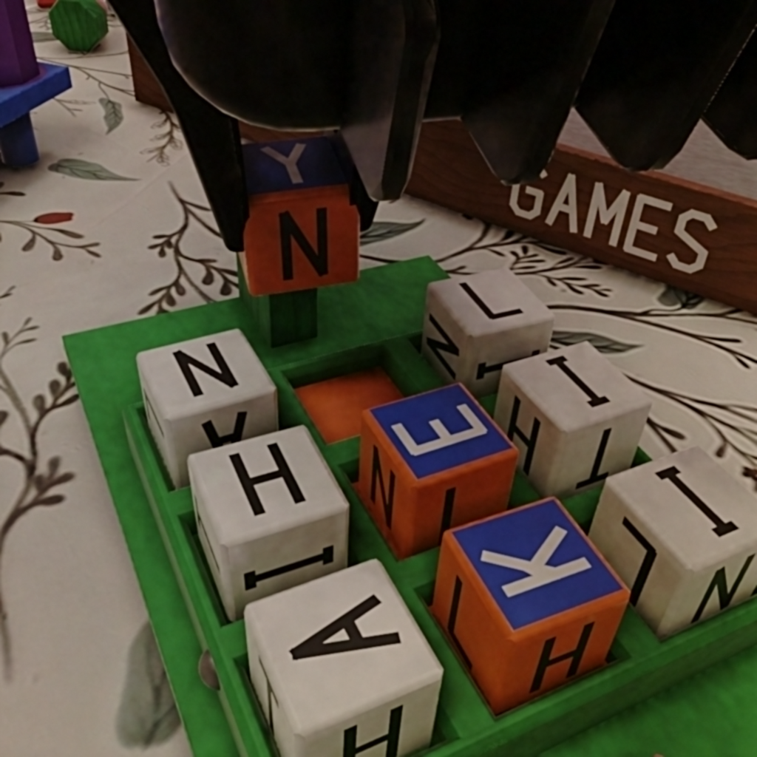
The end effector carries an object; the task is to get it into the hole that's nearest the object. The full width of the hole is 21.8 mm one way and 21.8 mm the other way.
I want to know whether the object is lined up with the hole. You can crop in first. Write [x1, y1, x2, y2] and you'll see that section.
[100, 140, 550, 590]
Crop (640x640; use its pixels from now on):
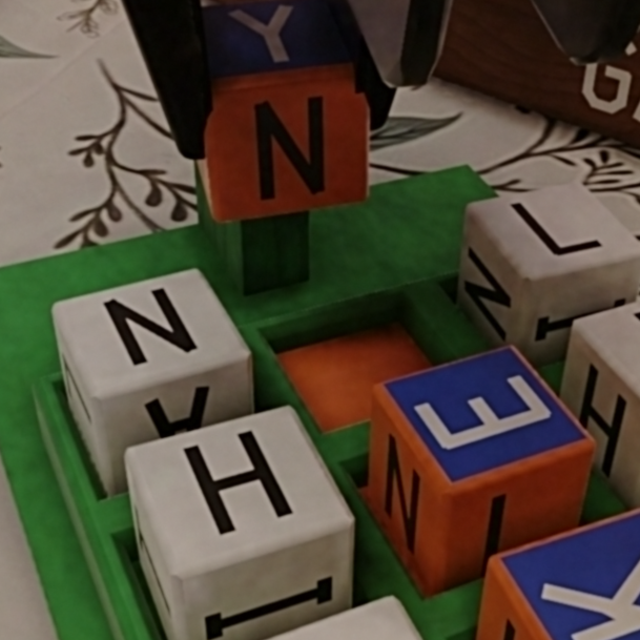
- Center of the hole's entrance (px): (365, 356)
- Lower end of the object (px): (277, 173)
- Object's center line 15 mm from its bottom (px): (272, 71)
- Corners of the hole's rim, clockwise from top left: (258, 328), (402, 290), (477, 385), (322, 432)
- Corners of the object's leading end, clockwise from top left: (190, 142), (333, 123), (370, 205), (214, 228)
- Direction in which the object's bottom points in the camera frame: [-0.03, 0.74, 0.67]
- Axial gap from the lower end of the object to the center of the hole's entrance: 0.0258 m
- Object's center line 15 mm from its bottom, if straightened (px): (275, 68)
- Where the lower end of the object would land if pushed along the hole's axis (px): (281, 325)

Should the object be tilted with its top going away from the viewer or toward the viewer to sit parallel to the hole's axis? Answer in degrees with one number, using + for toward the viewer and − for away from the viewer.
-3

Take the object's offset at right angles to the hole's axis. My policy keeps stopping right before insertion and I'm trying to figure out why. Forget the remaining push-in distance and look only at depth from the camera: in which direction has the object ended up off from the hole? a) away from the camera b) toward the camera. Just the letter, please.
a

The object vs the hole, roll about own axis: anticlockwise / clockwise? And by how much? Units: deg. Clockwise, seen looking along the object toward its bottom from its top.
10 degrees clockwise

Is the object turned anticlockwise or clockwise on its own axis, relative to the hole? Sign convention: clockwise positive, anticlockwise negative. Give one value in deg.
10
